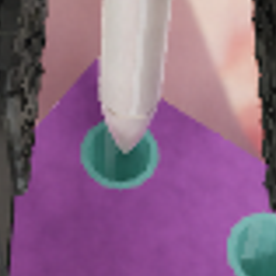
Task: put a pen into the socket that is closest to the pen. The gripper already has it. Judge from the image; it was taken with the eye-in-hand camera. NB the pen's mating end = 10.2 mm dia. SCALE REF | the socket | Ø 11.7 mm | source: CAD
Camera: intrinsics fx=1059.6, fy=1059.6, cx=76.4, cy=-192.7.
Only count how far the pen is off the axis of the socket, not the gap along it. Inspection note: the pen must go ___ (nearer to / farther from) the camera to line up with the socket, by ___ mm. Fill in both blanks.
Farther from, 4.1 mm
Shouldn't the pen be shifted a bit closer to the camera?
No
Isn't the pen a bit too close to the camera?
Yes
